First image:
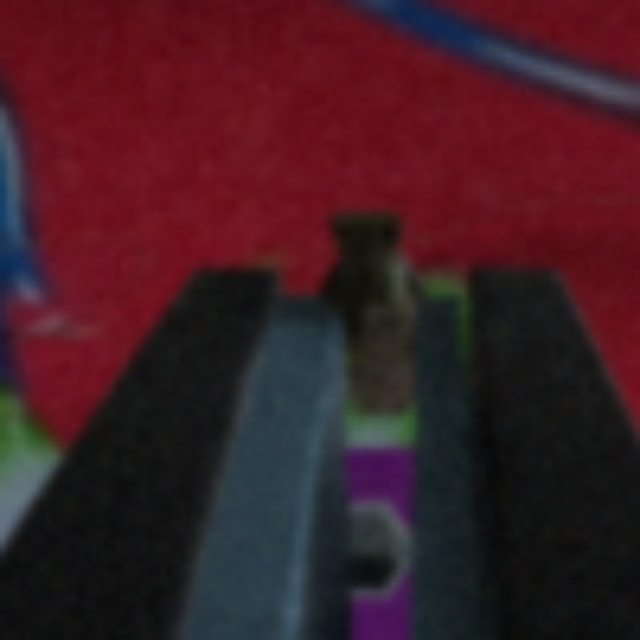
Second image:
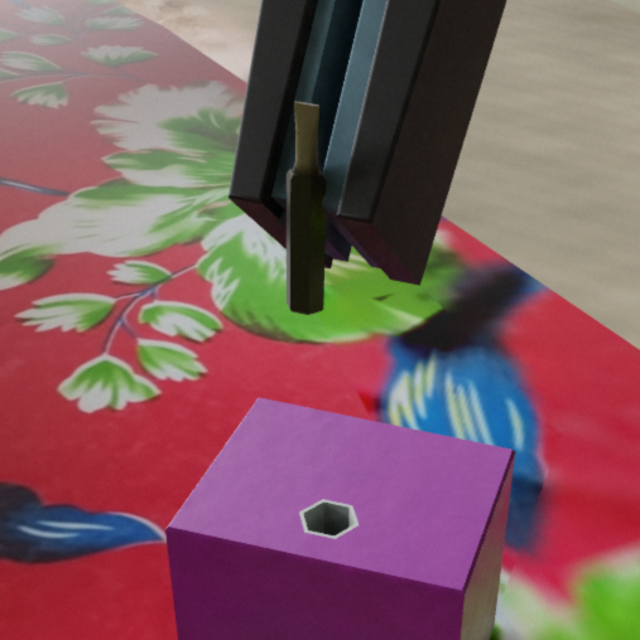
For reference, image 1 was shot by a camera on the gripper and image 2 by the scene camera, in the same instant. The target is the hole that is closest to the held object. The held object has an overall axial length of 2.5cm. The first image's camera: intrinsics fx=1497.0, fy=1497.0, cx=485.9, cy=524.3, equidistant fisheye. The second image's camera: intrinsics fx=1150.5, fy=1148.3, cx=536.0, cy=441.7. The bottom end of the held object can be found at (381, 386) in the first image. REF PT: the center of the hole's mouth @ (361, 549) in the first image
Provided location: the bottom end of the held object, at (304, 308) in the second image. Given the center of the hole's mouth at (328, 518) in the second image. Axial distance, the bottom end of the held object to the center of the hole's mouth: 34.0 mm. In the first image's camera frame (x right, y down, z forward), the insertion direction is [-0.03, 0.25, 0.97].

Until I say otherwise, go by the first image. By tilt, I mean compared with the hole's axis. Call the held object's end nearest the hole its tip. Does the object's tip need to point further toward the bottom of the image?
Yes
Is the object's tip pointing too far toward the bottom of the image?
No
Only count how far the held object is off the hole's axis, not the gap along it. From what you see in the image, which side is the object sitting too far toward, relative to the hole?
The right
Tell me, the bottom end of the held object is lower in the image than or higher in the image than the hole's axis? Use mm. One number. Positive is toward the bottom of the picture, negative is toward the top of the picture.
-1.0
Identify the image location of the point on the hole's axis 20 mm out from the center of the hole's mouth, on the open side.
(346, 475)
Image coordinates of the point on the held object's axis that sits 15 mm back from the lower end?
(373, 299)
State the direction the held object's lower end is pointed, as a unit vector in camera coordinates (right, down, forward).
[-0.04, 0.17, 0.98]
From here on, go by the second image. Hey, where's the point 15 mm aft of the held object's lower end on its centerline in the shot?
(306, 190)
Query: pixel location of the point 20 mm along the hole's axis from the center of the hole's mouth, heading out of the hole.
(328, 402)
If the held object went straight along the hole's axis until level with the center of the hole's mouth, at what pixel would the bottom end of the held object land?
(308, 518)
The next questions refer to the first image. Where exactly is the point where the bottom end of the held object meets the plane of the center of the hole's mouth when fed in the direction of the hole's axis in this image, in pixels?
(396, 537)
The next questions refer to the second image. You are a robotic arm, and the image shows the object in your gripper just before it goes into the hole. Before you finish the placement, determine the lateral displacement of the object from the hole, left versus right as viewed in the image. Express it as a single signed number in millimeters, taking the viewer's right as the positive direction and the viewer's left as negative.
-2.8 mm
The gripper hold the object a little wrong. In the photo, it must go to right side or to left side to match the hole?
Right side
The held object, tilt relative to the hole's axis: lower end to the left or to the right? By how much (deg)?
1.2° left
